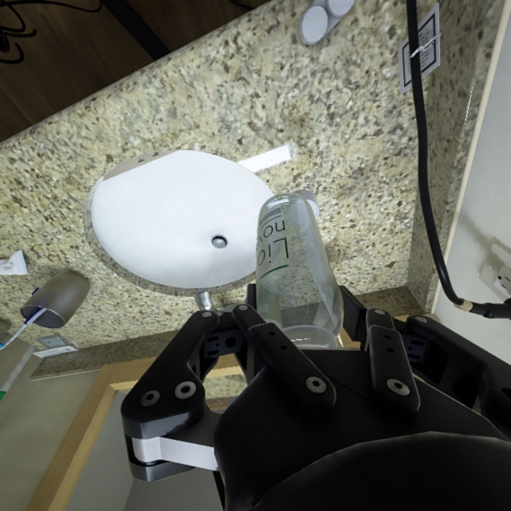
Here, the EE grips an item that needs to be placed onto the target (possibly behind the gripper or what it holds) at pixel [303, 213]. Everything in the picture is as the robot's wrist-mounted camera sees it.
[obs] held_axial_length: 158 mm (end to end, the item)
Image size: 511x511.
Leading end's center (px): x=285, y=215
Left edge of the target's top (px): x=287, y=217
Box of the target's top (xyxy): [287, 198, 319, 226]
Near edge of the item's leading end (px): x=279, y=192
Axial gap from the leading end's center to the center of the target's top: 5 mm
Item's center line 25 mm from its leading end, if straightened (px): x=287, y=228
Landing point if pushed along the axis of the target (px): x=284, y=213
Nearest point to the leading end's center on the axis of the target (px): x=303, y=215

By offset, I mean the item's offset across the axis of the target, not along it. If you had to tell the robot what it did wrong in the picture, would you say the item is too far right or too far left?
I'd say it's too far left.

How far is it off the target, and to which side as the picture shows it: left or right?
18 mm to the left

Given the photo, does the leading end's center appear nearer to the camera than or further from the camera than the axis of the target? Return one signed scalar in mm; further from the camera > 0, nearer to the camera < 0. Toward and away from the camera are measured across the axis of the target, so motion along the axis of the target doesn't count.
-6

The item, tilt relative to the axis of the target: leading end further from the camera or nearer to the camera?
Nearer

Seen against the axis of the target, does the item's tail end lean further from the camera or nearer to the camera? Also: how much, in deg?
5.2 degrees further
